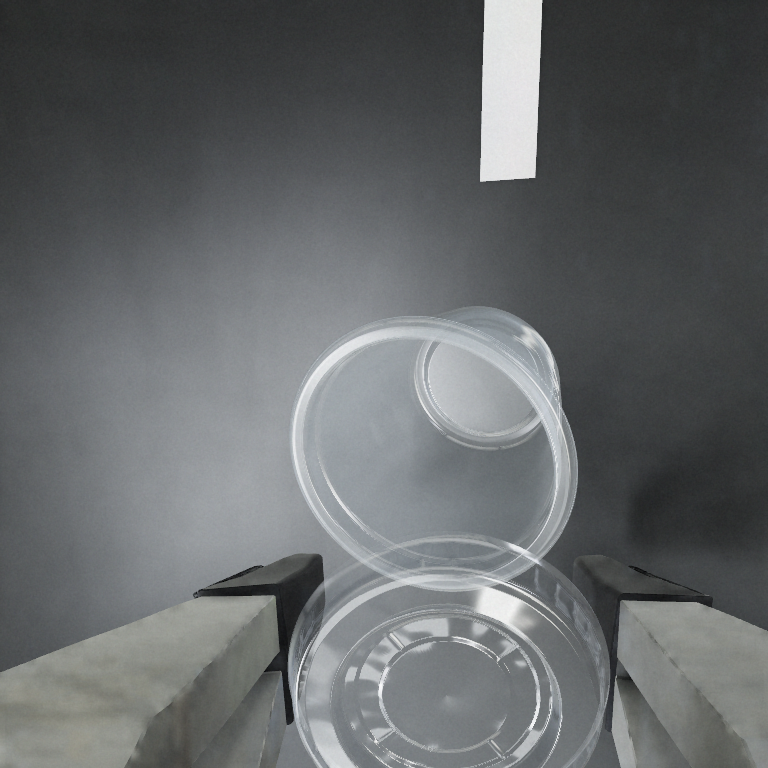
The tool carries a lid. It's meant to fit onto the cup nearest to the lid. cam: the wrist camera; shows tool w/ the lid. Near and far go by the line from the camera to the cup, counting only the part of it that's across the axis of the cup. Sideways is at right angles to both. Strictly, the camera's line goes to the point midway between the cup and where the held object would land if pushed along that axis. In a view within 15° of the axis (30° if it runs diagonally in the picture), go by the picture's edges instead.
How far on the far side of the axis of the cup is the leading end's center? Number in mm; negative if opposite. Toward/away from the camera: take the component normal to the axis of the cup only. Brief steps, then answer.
Leading end at [446, 676], cup at [423, 464]
Gap along the axis ≈ 7.9 mm
Pushed straight on, it lands at [461, 644]
Its miss has a component of 137.9 px to the far side
Scale that way ≈ 5.5 px/mm
Offset = 137.9 / 5.5 = 25.1 mm
Final answer: 25.1

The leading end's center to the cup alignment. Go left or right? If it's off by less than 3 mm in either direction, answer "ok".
Left

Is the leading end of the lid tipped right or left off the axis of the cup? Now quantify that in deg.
Left, 12 degrees

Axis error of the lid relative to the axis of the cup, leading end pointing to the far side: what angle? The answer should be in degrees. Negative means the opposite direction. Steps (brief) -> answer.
Leading end at [446, 676]
10 mm back along its center line: [446, 720]
If it were straight, that would be at [426, 722]
The difference has a component of 9.7 px to the near side
At about 5.45 px/mm, that's 9.7 / 5.45 = 1.8 mm
Its rear end leans asin(1.8 / 10) = 10° that way, so its leading end points to the far side
Final answer: 10
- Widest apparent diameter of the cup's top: 304 px
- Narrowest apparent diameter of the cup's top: 258 px
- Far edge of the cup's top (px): [369, 572]
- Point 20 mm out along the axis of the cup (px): [375, 532]
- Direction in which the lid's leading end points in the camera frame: [0.07, -0.30, 0.95]
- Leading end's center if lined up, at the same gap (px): [406, 488]
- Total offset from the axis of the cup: 30.7 mm
